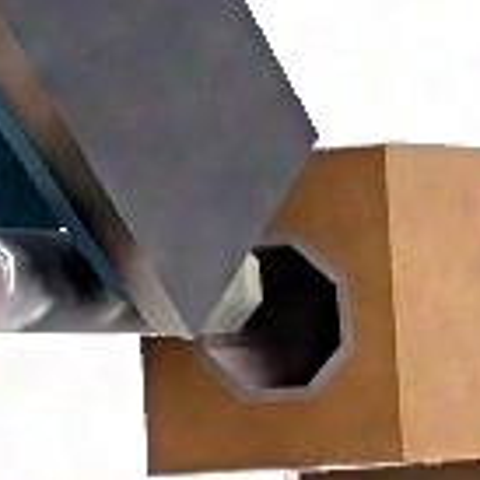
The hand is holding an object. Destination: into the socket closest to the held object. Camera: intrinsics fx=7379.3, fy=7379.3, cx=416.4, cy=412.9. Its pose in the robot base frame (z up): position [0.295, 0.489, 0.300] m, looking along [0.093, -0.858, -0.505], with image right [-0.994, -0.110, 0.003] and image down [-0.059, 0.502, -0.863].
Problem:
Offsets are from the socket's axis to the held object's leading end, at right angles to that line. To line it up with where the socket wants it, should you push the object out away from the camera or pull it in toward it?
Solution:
Pull in
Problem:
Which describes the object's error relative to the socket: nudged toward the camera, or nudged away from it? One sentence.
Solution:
It's nudged away from the camera.
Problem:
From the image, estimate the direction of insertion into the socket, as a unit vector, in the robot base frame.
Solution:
[-0.30, -0.84, -0.46]
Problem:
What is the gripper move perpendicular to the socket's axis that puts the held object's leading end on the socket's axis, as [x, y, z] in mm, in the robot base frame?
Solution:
[-2.4, 1.6, -1.5]
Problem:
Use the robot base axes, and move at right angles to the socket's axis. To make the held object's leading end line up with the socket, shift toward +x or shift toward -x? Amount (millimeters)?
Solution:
-x, 2 mm
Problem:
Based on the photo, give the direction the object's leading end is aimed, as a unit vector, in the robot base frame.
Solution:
[-0.32, -0.83, -0.45]
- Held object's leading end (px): [221, 284]
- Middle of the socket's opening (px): [270, 317]
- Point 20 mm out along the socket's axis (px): [145, 316]
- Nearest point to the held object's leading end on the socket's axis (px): [253, 317]
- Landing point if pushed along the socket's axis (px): [238, 284]
